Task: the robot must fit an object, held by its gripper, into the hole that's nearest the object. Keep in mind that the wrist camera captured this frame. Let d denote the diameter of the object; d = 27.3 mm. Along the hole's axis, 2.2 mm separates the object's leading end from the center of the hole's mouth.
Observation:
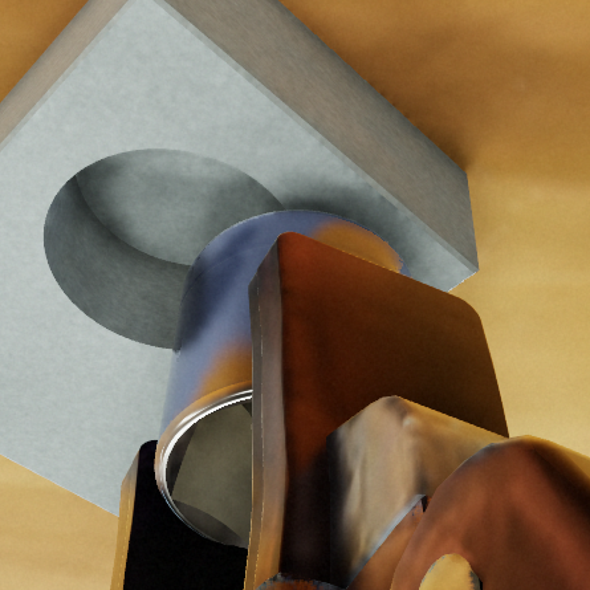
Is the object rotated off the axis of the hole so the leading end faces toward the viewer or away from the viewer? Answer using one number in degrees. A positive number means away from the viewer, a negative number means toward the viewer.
1.4

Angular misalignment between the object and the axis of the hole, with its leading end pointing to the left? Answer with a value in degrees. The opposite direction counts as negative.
1.4

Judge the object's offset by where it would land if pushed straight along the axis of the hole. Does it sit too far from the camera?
Yes.

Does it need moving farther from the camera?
No.

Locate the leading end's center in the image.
(300, 296)

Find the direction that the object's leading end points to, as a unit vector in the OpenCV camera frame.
[0.00, -0.68, 0.73]

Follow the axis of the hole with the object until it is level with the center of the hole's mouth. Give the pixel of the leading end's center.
(301, 283)

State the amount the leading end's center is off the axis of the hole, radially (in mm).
15.1 mm
